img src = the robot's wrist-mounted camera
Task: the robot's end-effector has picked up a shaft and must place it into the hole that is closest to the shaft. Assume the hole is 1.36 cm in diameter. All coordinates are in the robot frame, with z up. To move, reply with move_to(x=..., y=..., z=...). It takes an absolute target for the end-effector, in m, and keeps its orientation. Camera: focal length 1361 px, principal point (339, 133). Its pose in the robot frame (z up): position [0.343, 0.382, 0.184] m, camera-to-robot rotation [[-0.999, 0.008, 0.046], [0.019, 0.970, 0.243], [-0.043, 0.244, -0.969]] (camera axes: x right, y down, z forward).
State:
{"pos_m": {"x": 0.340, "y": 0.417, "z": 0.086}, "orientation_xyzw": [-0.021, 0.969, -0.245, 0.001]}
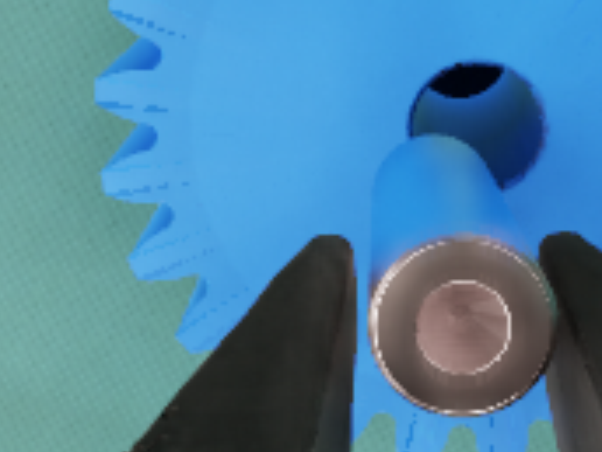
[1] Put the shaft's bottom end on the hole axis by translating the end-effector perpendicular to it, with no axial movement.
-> move_to(x=0.335, y=0.413, z=0.086)
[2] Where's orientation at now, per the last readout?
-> [-0.021, 0.969, -0.245, 0.001]
